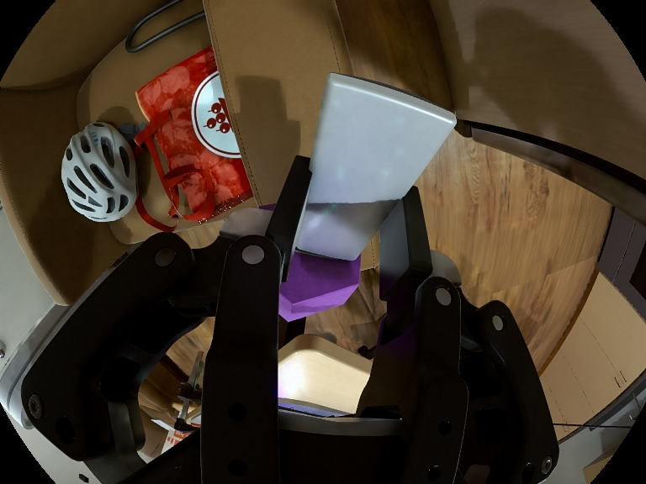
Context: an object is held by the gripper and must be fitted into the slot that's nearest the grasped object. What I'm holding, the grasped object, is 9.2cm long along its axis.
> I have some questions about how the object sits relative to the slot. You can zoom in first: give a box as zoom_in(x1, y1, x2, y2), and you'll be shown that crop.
zoom_in(190, 10, 470, 290)
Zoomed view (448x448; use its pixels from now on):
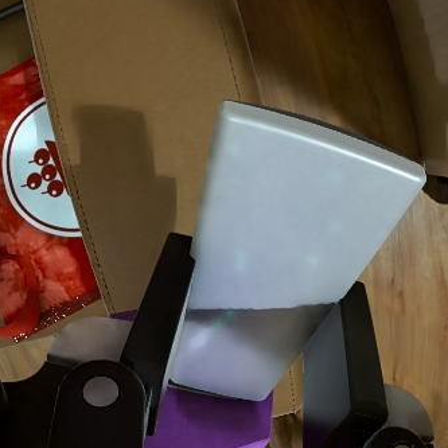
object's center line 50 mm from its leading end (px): (258, 295)
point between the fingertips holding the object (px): (256, 288)

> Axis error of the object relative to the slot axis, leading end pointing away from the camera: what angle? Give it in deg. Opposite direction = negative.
9
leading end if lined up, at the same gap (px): (185, 370)
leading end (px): (218, 384)
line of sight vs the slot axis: 34°

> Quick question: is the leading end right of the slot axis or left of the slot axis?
right

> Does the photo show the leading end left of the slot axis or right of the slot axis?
right
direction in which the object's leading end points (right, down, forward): [-0.16, 0.41, 0.90]
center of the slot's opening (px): (184, 371)

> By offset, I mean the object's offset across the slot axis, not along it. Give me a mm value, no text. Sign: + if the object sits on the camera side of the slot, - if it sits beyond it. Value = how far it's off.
1

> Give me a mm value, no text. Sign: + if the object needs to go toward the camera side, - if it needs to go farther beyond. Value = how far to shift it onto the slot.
-1
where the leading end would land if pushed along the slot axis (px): (217, 385)
